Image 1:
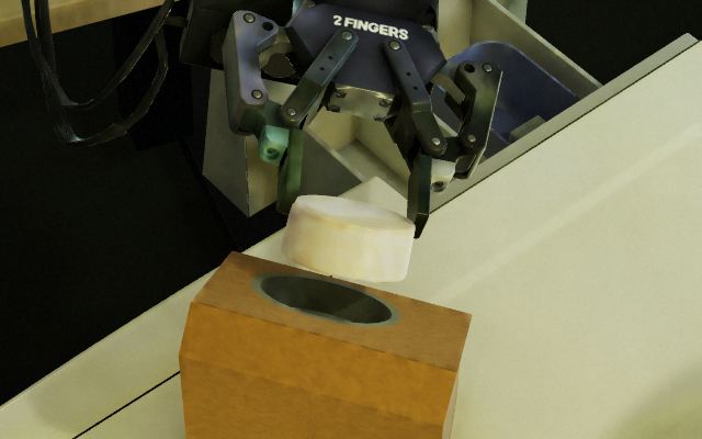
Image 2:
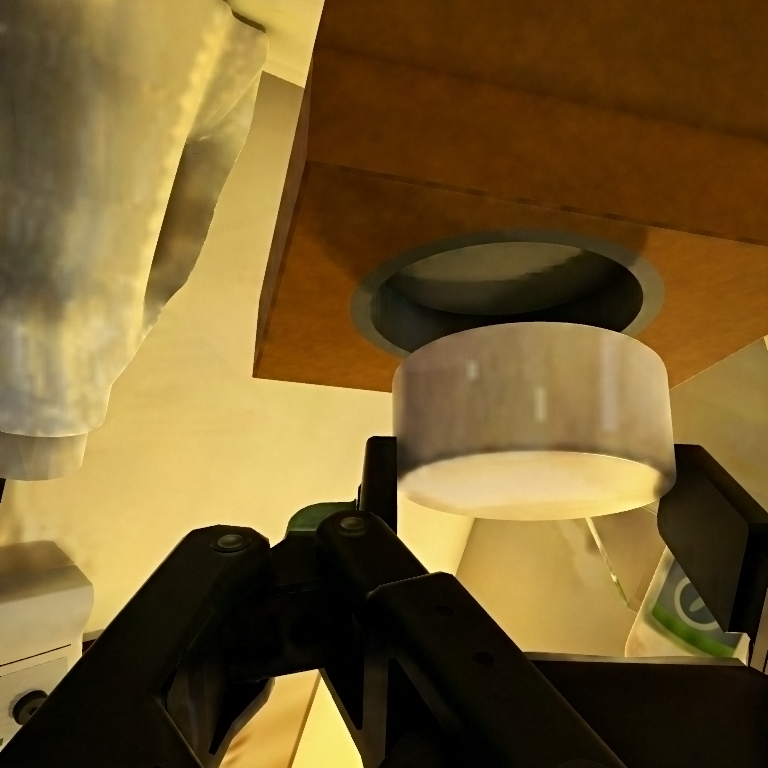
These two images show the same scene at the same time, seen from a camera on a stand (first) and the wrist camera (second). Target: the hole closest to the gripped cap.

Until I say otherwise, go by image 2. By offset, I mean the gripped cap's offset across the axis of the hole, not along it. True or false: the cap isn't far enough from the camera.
True

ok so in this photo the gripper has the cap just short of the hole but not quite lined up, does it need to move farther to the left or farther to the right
farther to the left

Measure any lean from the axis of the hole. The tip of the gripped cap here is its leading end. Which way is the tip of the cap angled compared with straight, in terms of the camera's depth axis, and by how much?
Away from the camera, 2°

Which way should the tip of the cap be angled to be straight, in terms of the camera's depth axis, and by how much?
Toward the camera, 2°

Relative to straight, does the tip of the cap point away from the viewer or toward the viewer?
away
